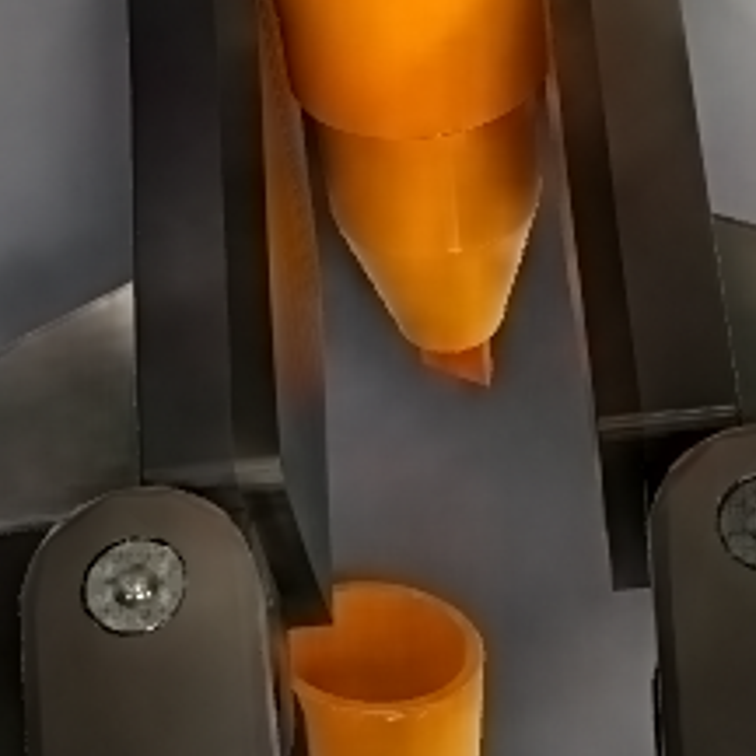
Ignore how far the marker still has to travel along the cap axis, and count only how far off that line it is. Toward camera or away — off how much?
5.6 mm away from the camera.

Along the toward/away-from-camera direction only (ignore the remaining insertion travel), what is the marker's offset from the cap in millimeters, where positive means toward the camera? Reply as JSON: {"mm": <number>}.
{"mm": -5.6}

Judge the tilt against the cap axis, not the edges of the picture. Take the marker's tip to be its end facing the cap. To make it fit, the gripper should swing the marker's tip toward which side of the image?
Left

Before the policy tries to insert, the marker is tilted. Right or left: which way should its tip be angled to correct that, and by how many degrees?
Left, 9 degrees

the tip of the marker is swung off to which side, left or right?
right

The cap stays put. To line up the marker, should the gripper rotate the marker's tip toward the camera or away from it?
Rotate the tip 11° toward the camera.

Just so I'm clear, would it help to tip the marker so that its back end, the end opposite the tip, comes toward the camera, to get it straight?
No

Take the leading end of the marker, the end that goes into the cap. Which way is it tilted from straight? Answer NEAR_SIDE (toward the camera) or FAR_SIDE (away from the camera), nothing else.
FAR_SIDE

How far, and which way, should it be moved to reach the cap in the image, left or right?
4.9 mm left
